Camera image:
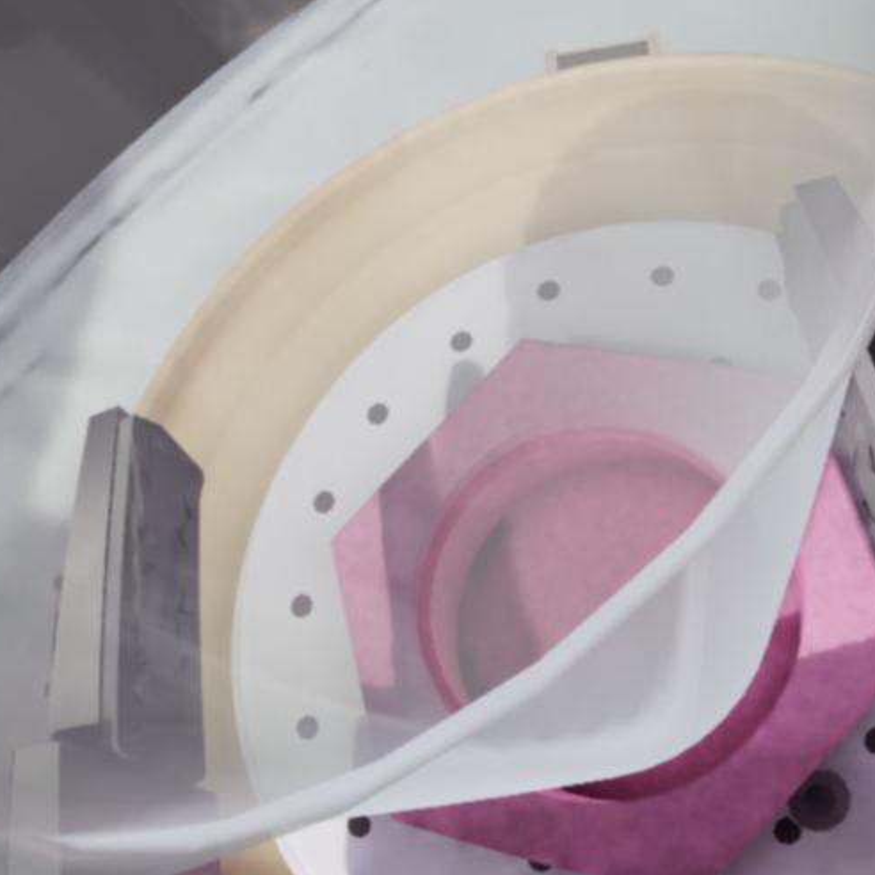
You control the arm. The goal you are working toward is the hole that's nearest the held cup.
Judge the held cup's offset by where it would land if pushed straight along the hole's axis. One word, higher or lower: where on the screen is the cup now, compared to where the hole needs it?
lower
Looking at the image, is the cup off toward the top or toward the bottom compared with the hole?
It's off toward the bottom of the image.
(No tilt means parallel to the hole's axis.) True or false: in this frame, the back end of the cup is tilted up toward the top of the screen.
True
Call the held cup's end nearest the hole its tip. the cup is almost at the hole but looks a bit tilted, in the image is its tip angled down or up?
its tip is angled down.
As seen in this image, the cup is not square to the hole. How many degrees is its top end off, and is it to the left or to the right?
2 degrees, to the left
